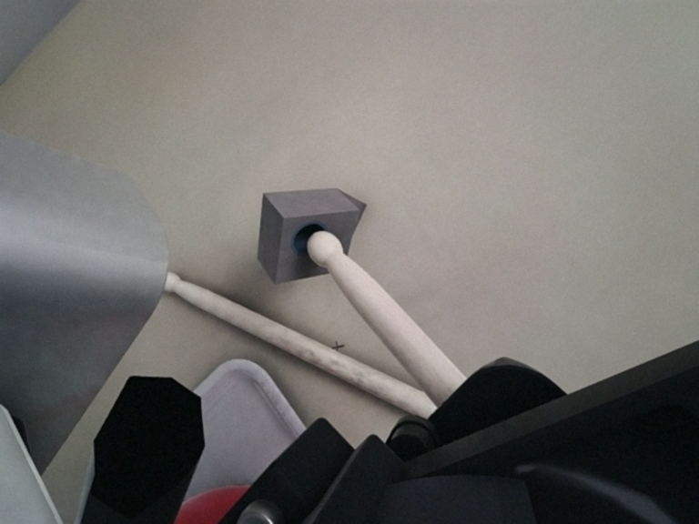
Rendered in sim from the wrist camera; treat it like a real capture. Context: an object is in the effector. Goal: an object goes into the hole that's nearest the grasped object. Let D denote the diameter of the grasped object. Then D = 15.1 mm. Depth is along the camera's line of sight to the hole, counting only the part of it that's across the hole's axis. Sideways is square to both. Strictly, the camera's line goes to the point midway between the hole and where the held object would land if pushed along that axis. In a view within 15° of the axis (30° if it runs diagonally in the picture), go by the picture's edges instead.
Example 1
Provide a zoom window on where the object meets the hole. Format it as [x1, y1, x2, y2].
[270, 190, 390, 310]
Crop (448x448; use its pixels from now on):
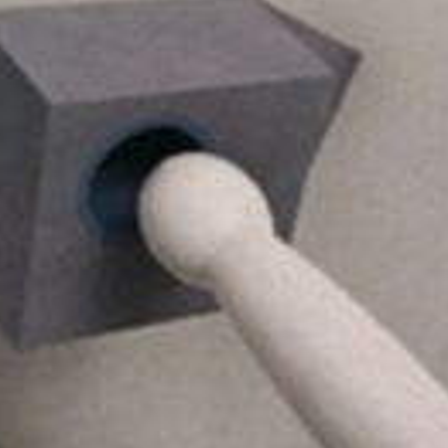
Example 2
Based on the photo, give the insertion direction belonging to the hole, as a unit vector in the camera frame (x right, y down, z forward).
[-0.51, -0.57, 0.64]
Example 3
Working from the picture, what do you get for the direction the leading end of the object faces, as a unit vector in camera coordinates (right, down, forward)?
[-0.57, -0.62, 0.54]
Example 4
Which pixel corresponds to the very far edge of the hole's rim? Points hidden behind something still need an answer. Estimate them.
x=178, y=217
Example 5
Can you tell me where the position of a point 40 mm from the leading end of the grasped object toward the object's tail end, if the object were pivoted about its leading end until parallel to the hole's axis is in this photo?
x=330, y=365
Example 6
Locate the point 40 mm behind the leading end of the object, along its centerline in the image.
x=348, y=381
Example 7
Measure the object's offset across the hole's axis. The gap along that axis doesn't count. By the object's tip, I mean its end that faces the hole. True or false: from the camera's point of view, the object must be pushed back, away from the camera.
True
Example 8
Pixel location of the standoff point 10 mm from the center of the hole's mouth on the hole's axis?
x=184, y=224
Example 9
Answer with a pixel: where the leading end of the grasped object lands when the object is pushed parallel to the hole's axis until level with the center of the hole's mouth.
x=153, y=162
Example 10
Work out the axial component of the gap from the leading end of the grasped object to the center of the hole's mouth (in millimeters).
2.9 mm
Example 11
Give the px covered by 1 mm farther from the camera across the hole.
5.6
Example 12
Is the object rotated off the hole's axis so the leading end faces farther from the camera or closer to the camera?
closer
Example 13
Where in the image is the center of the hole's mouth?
x=147, y=182
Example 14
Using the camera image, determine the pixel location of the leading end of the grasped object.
x=164, y=174
